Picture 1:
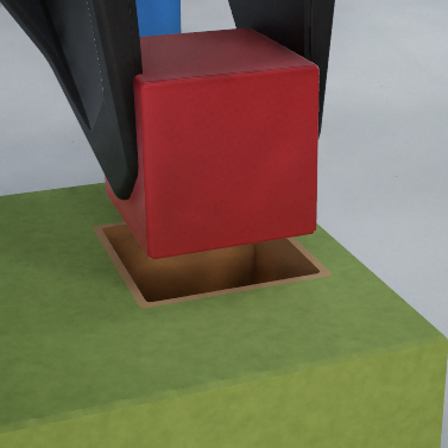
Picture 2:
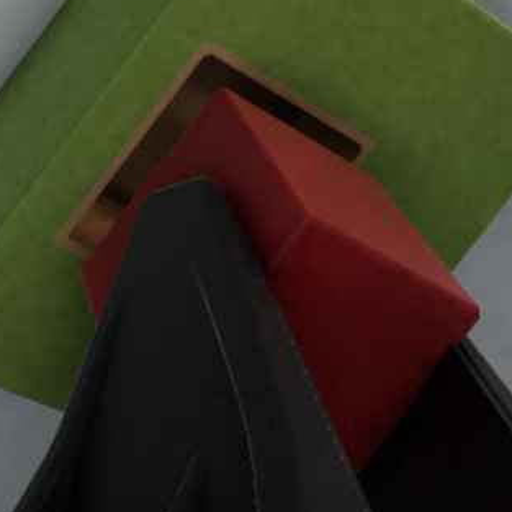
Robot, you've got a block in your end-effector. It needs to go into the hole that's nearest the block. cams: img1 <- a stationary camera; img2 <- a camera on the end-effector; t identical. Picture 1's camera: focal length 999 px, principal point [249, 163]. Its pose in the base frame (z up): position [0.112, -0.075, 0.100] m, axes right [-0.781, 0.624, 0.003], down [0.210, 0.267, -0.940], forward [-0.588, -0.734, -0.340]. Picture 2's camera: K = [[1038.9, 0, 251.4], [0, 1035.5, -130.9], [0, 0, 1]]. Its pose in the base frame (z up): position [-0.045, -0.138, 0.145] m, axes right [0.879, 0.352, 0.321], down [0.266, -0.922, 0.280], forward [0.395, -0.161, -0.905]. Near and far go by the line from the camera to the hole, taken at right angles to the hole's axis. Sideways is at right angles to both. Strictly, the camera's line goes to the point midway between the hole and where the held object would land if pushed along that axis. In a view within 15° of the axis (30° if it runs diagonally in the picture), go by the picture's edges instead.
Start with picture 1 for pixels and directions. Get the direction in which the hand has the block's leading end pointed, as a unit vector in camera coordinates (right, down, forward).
[0.00, 0.94, 0.34]
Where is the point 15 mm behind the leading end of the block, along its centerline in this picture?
[204, 131]
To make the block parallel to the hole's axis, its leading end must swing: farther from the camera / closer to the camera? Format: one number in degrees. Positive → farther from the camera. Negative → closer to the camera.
0
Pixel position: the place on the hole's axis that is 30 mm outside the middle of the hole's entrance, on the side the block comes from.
[203, 81]
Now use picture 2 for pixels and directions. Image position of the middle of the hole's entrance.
[221, 190]
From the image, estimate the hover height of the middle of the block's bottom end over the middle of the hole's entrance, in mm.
6.4
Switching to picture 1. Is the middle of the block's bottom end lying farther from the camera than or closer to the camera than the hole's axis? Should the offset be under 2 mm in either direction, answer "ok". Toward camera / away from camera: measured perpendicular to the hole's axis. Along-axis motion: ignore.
ok
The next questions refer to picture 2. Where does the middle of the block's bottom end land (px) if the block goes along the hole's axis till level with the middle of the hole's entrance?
[217, 192]
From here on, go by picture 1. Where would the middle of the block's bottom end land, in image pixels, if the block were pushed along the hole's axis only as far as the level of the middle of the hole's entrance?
[206, 247]
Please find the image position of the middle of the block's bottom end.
[206, 213]
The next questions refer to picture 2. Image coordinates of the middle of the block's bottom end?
[231, 219]
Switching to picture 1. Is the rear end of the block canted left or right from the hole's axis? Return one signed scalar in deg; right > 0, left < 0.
0
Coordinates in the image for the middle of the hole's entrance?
[206, 249]
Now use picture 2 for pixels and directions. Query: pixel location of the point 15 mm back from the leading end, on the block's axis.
[270, 294]
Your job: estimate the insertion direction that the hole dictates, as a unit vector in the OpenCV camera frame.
[-0.32, -0.28, 0.90]
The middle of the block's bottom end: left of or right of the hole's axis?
left
